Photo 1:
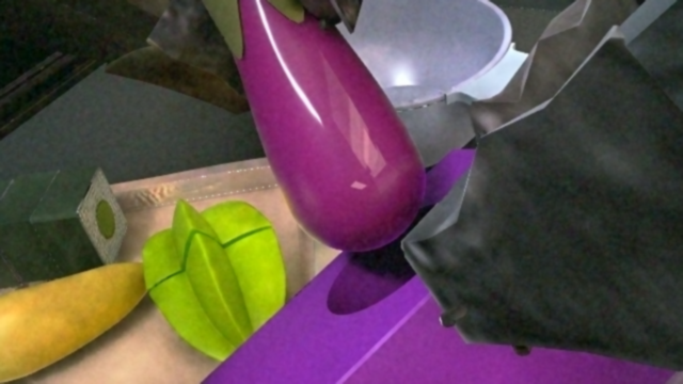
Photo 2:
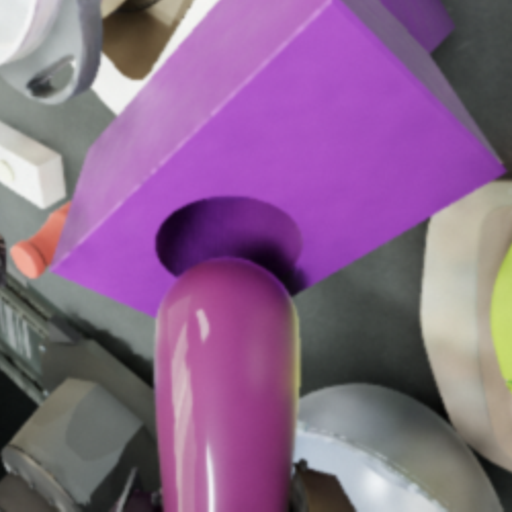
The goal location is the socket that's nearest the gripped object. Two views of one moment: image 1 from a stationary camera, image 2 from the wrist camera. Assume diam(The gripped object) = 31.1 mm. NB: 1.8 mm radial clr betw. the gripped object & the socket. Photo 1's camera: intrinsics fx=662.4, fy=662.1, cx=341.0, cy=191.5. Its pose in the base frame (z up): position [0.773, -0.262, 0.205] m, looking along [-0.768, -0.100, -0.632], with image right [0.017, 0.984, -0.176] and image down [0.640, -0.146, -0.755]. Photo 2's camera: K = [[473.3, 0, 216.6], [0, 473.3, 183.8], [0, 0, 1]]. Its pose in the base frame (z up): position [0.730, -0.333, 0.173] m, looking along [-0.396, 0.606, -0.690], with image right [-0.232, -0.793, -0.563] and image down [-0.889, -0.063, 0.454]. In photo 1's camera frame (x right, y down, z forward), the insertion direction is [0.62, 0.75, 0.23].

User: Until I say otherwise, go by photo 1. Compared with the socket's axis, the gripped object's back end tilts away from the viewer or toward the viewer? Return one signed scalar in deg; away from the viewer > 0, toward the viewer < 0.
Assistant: 15.1

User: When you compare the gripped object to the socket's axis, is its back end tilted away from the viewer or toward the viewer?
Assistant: Away

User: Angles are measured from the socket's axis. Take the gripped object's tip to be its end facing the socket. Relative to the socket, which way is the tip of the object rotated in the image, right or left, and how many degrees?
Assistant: Left, 12.5 degrees

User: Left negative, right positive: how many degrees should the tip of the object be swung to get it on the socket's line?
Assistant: 12.5°

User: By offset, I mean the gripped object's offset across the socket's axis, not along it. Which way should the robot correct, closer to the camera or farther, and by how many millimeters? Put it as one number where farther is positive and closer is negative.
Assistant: -1 mm
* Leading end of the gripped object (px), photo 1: (386,243)
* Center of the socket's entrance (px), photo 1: (388,256)
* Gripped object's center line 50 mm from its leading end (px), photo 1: (282,42)
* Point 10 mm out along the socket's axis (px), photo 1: (360,222)
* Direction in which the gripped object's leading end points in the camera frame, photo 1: [0.46, 0.89, -0.03]
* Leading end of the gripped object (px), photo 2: (227,260)
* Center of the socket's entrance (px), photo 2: (228,248)
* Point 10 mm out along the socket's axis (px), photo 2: (229,284)
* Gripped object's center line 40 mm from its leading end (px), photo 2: (226,457)
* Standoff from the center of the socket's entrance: 2 mm
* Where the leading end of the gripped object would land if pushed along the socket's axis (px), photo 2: (227,253)
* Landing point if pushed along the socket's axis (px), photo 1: (392,250)
